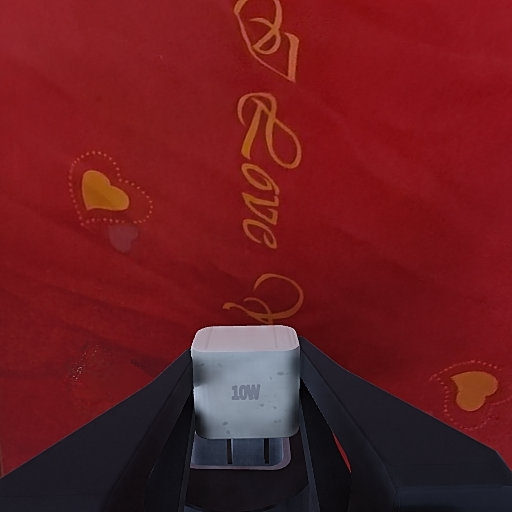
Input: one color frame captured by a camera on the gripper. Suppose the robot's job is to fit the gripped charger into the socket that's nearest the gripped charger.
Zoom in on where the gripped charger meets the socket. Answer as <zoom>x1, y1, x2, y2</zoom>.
<zoom>60, 232, 340, 512</zoom>
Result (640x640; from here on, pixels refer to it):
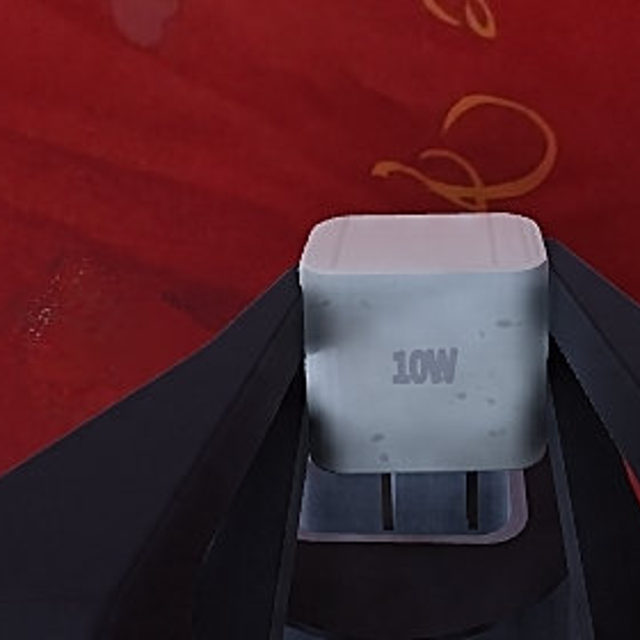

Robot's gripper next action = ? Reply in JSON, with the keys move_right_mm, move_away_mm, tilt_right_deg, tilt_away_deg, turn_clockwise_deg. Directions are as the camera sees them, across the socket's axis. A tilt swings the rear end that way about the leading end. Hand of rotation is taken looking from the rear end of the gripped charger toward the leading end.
{"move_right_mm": -4.3, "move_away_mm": 11.9, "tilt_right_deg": 1, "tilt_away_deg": 3, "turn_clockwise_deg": 2}

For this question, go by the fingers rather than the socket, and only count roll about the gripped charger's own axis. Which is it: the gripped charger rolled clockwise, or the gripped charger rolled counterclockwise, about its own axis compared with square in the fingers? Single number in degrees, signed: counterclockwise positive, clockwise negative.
-1

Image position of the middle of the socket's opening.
(404, 488)

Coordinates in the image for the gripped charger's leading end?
(430, 519)

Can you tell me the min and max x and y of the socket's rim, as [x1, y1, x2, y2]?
[293, 448, 510, 535]

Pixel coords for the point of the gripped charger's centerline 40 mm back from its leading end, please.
(425, 278)

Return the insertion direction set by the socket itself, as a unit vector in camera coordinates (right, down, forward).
[0.00, 0.99, 0.14]

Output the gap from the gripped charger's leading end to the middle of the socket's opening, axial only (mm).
3 mm

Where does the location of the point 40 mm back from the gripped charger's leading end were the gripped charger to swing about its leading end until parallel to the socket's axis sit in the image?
(430, 272)

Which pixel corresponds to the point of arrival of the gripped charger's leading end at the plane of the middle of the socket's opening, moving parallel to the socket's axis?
(430, 538)
